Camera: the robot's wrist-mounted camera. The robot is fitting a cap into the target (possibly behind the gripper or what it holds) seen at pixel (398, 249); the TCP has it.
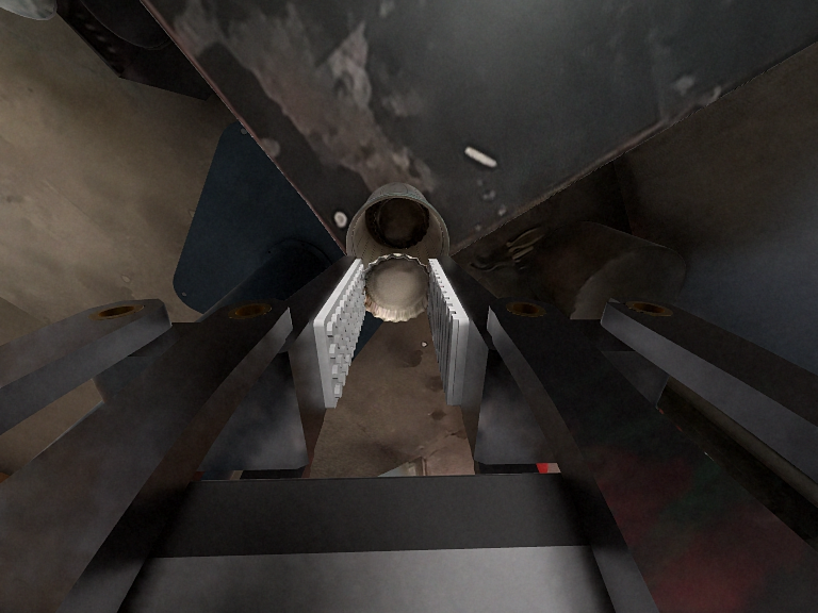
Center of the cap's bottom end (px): (396, 283)
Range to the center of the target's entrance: 10.2 cm
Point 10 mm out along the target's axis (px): (398, 258)
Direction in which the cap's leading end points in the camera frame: [-0.03, -0.57, 0.82]
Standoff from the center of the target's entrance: 1.3 mm
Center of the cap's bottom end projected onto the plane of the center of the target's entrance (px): (396, 281)

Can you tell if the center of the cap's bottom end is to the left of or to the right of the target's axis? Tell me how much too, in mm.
Left, 0.8 mm

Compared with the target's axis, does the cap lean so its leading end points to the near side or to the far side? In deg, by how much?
Near side, 5°

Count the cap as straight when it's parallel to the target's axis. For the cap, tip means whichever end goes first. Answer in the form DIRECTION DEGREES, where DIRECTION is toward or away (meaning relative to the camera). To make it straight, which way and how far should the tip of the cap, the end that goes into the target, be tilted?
away 5

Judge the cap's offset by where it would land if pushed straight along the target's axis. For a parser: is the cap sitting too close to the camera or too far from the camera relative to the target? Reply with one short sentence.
It is too far from the camera.

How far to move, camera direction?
13.1 mm toward the camera.
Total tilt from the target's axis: 5°
